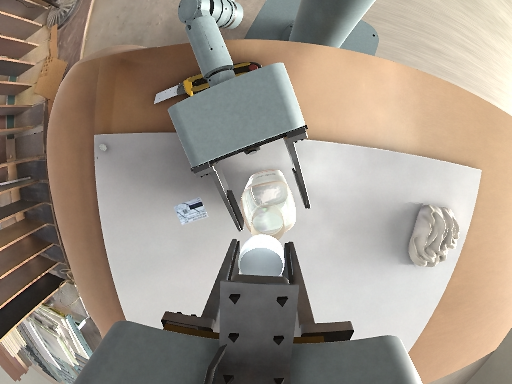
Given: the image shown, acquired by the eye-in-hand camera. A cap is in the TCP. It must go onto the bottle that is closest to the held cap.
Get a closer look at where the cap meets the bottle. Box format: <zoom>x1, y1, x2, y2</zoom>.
<zoom>210, 190, 310, 290</zoom>
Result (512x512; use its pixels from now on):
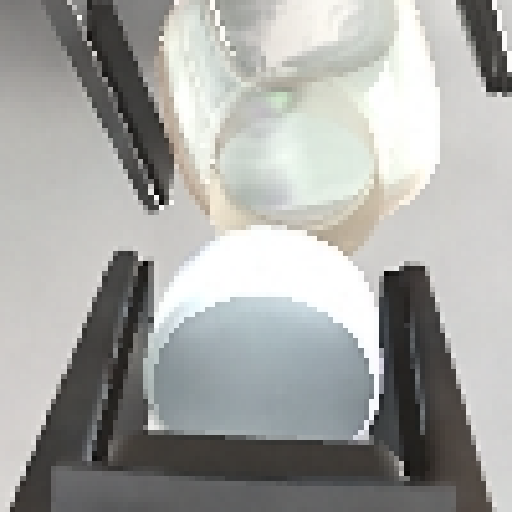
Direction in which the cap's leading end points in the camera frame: [0.06, -0.25, 0.97]
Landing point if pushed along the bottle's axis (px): (270, 258)
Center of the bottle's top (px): (295, 196)
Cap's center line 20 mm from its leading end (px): (262, 389)
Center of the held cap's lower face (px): (266, 325)
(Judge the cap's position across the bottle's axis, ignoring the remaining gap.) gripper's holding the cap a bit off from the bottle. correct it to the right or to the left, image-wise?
to the right
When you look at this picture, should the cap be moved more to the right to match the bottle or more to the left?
right
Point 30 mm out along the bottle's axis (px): (295, 267)
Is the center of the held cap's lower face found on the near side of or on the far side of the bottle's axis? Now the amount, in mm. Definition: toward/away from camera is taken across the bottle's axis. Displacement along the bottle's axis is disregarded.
Far side, 13 mm
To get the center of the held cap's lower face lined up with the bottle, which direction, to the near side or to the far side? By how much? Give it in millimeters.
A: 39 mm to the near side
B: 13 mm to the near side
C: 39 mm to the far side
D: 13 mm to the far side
B
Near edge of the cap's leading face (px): (269, 227)
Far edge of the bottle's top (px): (292, 274)
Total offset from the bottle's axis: 14 mm
